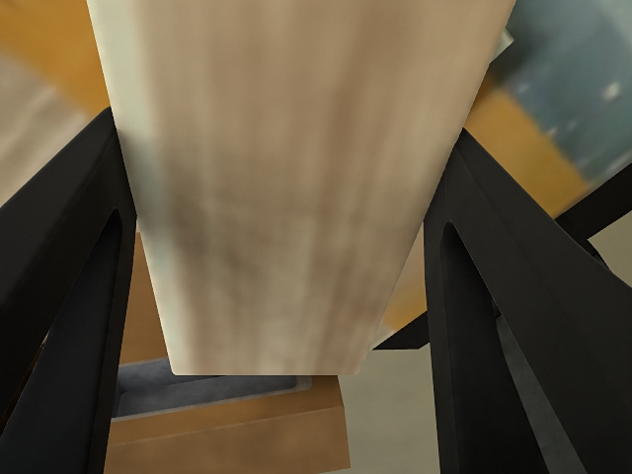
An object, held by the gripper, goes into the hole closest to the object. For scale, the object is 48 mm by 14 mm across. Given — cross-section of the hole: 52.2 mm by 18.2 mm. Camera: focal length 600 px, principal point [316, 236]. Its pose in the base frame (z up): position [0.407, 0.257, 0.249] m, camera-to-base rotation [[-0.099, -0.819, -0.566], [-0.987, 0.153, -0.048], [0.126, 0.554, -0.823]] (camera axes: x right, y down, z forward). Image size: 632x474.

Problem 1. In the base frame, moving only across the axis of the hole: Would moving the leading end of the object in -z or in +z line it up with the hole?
-z
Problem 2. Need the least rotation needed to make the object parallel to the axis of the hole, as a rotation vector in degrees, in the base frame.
[0, 22, 9]
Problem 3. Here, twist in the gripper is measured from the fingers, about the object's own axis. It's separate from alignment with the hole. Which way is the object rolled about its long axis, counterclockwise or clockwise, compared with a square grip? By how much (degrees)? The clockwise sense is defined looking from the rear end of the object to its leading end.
1 degree counterclockwise
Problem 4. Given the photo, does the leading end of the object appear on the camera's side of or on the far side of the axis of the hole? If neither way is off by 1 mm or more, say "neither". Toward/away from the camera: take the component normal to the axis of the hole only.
Camera's side
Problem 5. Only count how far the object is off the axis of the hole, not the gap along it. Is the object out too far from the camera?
No
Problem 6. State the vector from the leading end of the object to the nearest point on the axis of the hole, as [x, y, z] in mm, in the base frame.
[0.0, 19.7, -3.9]
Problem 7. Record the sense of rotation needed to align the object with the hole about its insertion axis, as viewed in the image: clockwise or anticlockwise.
anticlockwise
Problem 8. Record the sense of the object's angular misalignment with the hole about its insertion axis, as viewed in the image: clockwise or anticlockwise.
clockwise
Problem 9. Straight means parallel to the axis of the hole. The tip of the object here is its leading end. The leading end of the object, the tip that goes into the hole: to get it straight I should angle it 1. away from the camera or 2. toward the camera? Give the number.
2
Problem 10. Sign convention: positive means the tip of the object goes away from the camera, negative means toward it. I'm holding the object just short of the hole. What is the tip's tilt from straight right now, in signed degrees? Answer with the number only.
23
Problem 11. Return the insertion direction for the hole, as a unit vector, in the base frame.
[-1.00, 0.00, 0.00]
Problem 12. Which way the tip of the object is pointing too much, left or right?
It points too much to the left.
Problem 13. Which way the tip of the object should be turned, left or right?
It should be turned to the right.
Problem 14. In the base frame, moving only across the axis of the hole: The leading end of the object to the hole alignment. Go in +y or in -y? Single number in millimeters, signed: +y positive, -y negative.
19.7
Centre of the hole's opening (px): [200, 377]
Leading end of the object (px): [267, 351]
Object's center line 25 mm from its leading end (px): [271, 306]
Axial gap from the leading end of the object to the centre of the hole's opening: 9.6 mm
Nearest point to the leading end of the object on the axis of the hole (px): [193, 353]
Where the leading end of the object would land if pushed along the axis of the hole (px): [272, 376]
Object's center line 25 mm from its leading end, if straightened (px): [252, 277]
